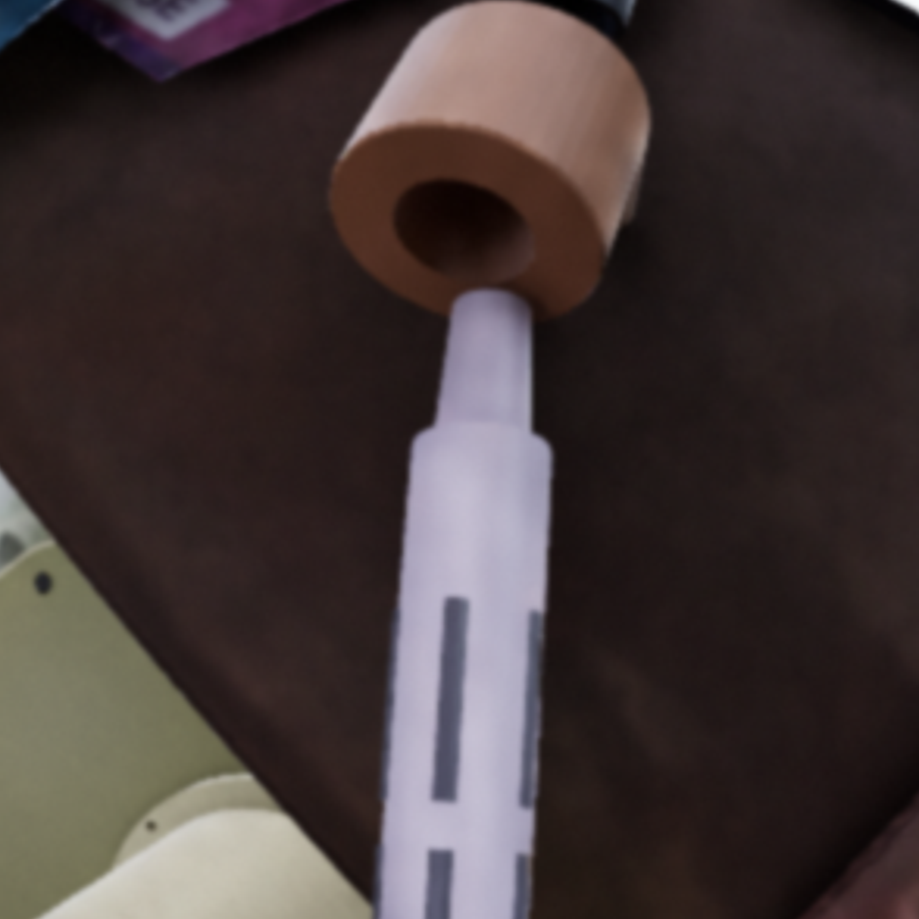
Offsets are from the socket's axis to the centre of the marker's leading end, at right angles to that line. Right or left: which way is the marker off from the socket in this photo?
It's off to the right.
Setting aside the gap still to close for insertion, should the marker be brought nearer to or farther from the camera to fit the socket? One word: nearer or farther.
nearer
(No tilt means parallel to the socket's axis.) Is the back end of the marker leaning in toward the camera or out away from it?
away
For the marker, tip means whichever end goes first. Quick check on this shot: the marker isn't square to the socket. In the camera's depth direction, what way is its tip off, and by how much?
Toward the camera, 6°
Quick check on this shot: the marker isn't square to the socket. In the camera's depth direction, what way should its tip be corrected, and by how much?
Away from the camera, 6°
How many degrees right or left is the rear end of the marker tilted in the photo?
15° right.
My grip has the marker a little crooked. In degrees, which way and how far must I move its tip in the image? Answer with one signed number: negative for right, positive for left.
-15°
